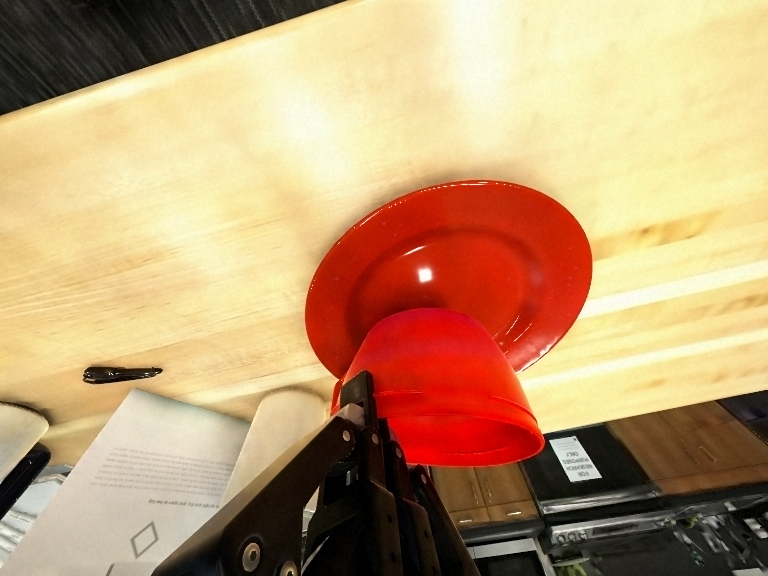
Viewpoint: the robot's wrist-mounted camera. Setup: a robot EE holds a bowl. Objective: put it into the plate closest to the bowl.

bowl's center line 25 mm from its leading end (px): (425, 368)
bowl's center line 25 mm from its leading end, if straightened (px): (431, 365)
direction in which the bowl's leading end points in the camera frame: [0.06, -0.73, 0.68]
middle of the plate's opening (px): (447, 325)
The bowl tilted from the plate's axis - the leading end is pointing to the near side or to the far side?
near side
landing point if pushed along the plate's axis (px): (420, 328)
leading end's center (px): (424, 341)
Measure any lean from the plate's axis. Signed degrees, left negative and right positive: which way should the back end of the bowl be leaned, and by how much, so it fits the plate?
+11.3°
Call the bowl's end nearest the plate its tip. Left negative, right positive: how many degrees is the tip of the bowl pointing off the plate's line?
11.3°
